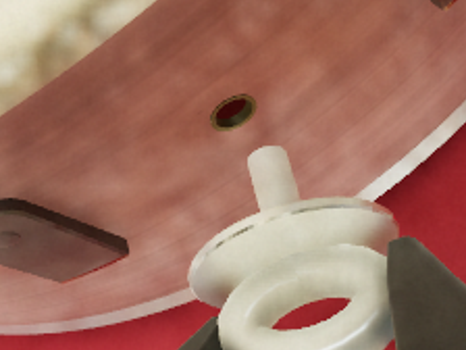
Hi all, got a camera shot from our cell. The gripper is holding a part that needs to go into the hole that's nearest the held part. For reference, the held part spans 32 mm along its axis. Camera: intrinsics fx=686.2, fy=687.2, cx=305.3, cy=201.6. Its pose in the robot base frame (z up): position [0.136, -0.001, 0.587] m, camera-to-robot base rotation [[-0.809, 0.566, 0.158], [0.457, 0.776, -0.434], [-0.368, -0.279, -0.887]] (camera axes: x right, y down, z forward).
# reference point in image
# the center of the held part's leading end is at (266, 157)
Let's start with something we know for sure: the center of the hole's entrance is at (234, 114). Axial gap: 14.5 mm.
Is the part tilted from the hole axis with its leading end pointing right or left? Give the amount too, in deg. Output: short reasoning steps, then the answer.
Leading end at (266, 157)
20 mm back along its center line: (304, 288)
If it were straight, that would be at (336, 277)
The difference has a component of 33.2 px left
At about 8.05 px/mm, that's 33.2 / 8.05 = 4.1 mm
Its back end leans asin(4.1 / 20) = 12° that way, so its leading end points right
So: 12° right

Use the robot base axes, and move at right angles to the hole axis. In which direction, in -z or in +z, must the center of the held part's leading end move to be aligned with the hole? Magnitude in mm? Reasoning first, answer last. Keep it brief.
Move right ≈ -0.9 mm, along [-0.98, 0.00, -0.20]
Move away from the camera ≈ 8.0 mm, along [0.20, 0.00, -0.98]
z: -0.9 × -0.2 + 8.0 × -0.98 = -7.7 mm
So: 7.7 mm -z

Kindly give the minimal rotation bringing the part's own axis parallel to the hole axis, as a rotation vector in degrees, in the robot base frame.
[-6, 0, 11]

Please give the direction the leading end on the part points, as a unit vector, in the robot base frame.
[-0.19, -0.98, -0.10]

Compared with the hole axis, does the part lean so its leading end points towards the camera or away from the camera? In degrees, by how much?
4° away

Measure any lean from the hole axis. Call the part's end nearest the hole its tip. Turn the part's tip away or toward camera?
toward

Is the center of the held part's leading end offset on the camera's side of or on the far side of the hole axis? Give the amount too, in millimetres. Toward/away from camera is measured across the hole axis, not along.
8.0 mm to the camera's side

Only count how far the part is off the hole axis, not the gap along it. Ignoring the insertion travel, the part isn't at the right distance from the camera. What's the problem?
It's too close to the camera.

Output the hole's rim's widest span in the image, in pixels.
40

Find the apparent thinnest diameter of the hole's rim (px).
23

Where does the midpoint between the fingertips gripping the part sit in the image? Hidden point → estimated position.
(325, 314)

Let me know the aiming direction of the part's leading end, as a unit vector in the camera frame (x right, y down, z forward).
[-0.26, -0.84, 0.48]

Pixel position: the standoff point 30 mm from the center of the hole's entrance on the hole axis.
(324, 271)

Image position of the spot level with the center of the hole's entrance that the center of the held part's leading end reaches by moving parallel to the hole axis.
(223, 83)
